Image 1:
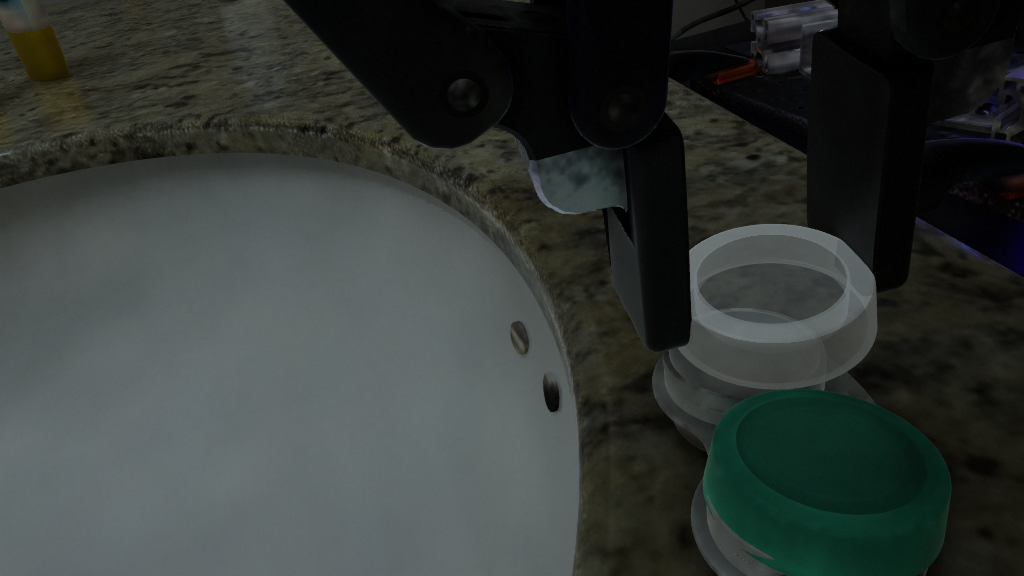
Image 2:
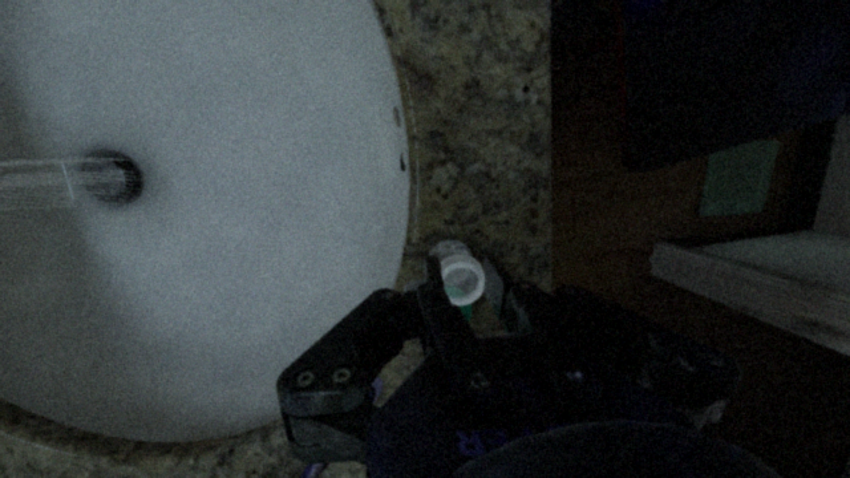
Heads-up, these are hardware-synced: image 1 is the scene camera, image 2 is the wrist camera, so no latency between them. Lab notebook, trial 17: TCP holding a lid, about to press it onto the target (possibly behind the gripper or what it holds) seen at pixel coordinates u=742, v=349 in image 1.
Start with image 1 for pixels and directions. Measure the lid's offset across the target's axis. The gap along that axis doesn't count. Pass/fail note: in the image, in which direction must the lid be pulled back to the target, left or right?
Left

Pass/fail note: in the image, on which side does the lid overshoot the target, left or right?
Right

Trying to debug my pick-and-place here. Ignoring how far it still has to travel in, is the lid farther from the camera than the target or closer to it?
Closer

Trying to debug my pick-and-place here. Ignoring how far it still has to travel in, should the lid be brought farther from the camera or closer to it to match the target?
Farther

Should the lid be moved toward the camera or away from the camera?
away from the camera

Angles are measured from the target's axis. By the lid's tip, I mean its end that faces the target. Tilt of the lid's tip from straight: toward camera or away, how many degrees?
Away, 7°
